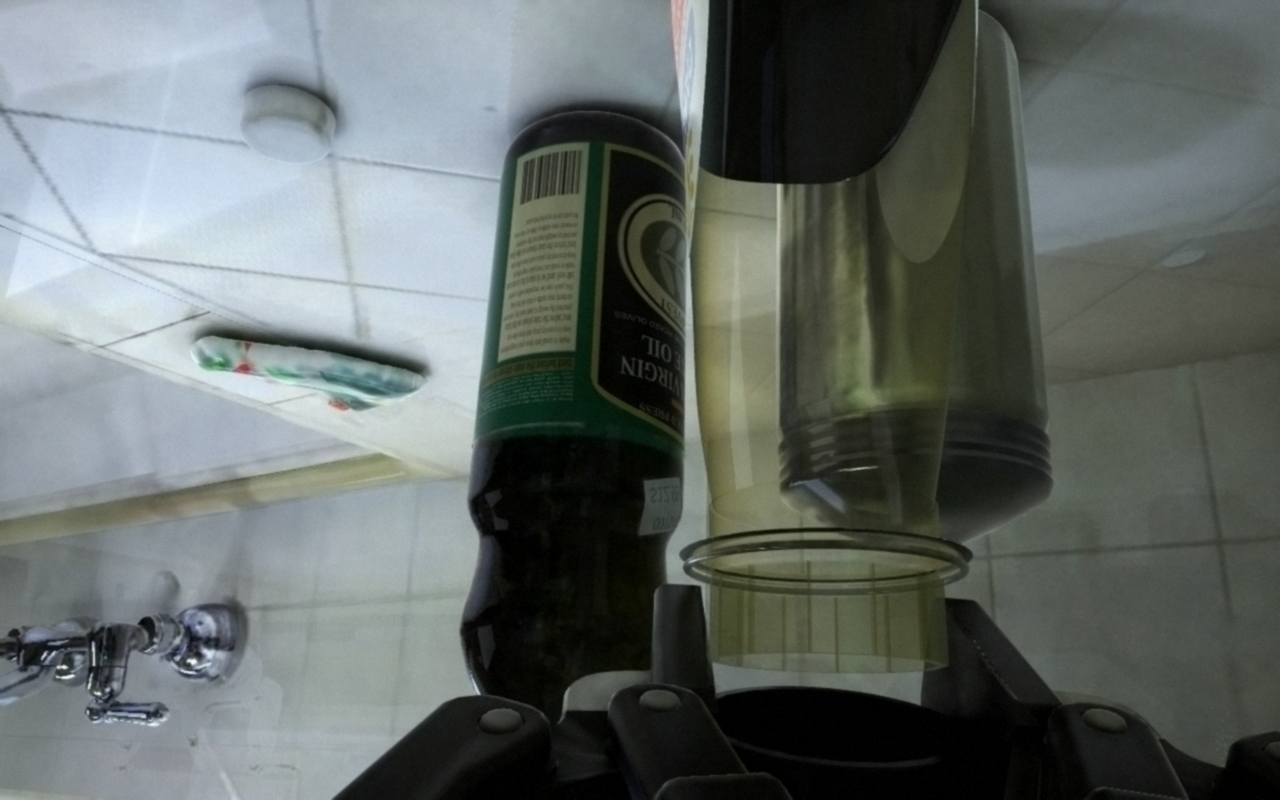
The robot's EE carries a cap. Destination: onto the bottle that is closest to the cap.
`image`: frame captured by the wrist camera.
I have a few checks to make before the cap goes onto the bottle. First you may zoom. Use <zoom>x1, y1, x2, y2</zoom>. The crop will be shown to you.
<zoom>650, 350, 1100, 800</zoom>
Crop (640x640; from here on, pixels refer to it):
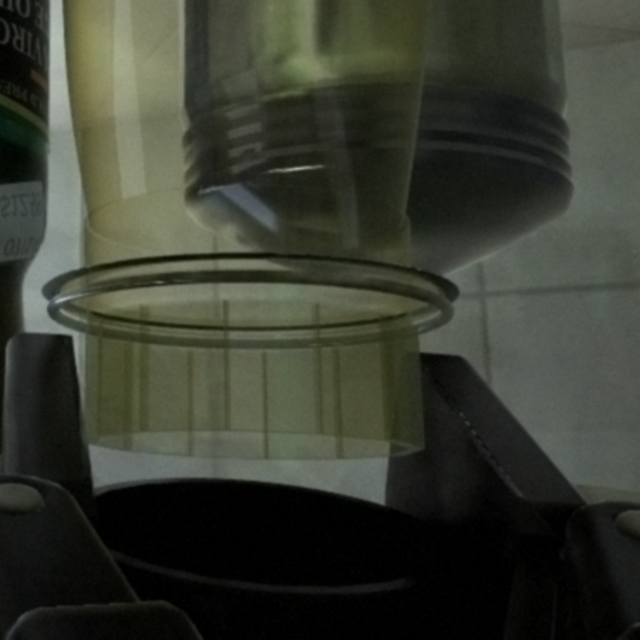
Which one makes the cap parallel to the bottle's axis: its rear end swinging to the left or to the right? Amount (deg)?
Right, 4°
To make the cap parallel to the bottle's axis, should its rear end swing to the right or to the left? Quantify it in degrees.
Right, 4°
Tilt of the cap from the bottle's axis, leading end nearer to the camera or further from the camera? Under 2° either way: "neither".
Nearer
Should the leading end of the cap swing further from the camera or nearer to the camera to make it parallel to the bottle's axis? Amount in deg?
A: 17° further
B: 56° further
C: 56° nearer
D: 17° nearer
A
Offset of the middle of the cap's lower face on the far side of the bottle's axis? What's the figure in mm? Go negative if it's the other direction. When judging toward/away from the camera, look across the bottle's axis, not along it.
0
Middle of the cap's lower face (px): (253, 526)
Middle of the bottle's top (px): (248, 446)
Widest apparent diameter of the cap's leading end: 410 px
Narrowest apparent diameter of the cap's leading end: 111 px
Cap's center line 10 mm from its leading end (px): (248, 625)
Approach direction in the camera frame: [0.04, -0.94, 0.33]
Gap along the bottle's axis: 8 mm
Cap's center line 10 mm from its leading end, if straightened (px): (256, 631)
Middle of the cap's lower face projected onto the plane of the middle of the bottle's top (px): (251, 446)
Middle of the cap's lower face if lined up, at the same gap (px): (250, 526)
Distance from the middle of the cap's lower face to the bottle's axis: 0 mm
